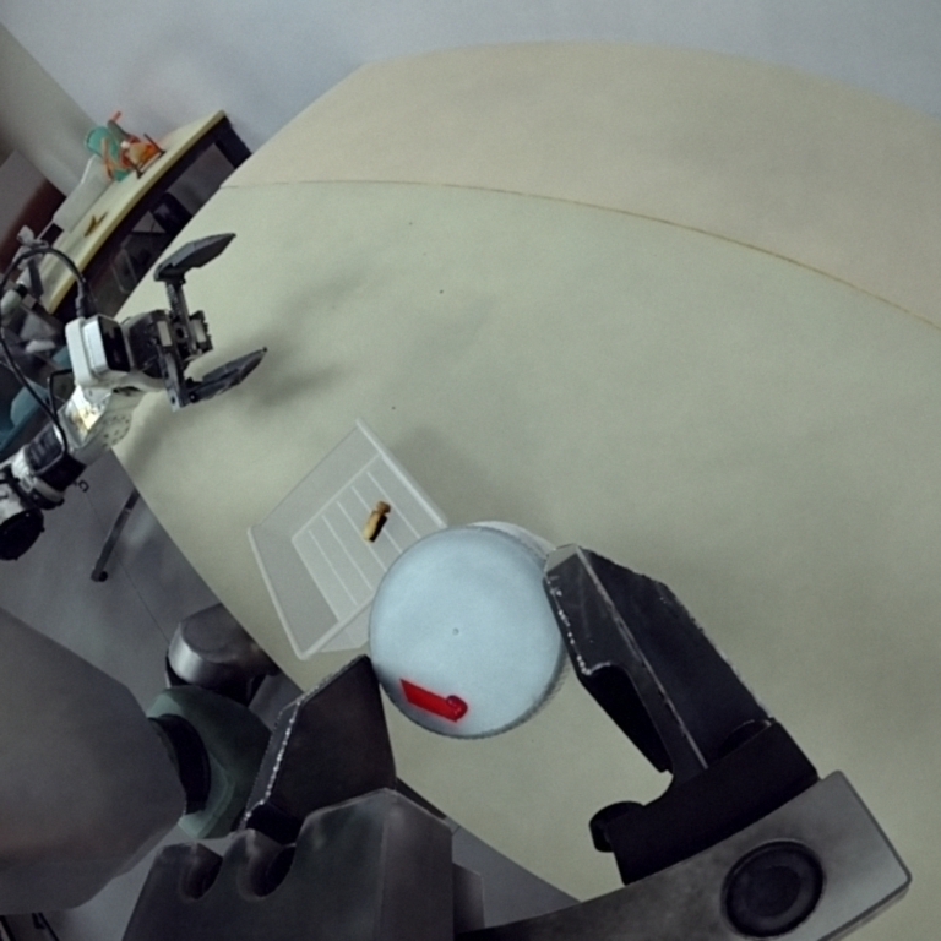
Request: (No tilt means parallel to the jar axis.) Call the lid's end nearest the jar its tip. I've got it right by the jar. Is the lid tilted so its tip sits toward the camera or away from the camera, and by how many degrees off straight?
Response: Tip toward the camera, 5°

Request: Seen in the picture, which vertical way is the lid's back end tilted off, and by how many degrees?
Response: Down, 3°

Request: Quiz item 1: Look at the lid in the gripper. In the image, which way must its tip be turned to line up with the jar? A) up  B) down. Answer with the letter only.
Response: B

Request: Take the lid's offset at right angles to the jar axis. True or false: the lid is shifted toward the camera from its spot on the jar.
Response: True

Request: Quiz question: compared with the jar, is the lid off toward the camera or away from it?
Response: Toward it

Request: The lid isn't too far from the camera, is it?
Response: No, it isn't.

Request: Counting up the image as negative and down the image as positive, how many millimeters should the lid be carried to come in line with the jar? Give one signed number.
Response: -9.6 mm

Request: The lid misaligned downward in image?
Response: Yes
